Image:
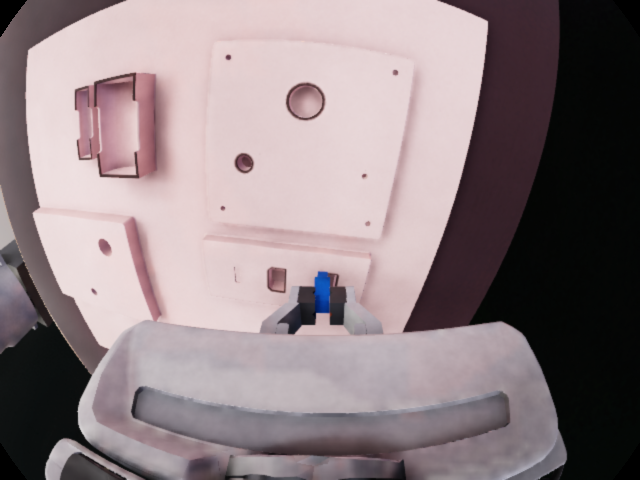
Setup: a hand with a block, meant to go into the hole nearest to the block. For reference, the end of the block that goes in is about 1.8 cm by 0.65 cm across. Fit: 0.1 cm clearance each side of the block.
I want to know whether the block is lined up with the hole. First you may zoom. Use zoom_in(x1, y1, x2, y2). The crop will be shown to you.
zoom_in(270, 240, 370, 340)
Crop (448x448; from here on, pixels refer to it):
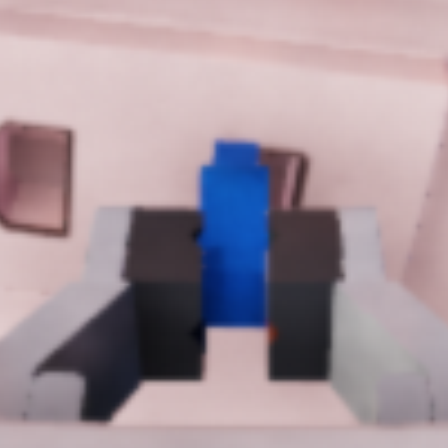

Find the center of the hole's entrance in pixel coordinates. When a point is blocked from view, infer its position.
[264, 206]

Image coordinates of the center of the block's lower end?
[236, 192]

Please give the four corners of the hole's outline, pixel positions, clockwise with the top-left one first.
[244, 152], [300, 158], [281, 256], [229, 251]

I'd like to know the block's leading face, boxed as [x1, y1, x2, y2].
[214, 140, 258, 240]

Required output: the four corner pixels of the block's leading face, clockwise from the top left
[214, 140], [258, 140], [258, 240], [216, 240]

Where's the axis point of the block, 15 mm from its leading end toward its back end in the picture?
[234, 253]

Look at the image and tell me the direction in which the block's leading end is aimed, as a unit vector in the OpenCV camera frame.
[0.03, -0.41, 0.91]

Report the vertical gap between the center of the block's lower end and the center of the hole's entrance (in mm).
8.4

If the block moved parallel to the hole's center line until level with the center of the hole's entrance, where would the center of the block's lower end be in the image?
[237, 157]

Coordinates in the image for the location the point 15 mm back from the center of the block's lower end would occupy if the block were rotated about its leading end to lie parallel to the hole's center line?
[236, 259]

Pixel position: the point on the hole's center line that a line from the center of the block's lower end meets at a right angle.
[264, 241]

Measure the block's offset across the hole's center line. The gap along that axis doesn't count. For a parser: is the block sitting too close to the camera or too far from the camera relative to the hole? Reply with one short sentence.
It is too close to the camera.

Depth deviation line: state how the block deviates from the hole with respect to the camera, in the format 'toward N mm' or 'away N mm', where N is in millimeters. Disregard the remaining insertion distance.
toward 9.6 mm

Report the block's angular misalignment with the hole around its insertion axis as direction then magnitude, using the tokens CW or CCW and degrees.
CCW 7.5

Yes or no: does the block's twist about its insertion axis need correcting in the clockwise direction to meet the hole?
Yes

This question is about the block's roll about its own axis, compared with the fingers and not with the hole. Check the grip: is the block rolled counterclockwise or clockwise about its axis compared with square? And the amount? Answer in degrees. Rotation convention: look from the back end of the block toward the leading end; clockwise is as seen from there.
0.1° clockwise

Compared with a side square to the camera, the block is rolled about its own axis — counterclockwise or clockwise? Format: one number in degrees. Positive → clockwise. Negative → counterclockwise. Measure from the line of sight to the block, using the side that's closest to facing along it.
-2.3

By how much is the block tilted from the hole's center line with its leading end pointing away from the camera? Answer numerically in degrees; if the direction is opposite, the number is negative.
4.6

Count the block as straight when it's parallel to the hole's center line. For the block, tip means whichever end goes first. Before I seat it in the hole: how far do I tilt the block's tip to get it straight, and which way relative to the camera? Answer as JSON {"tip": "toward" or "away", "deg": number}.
{"tip": "toward", "deg": 4.6}
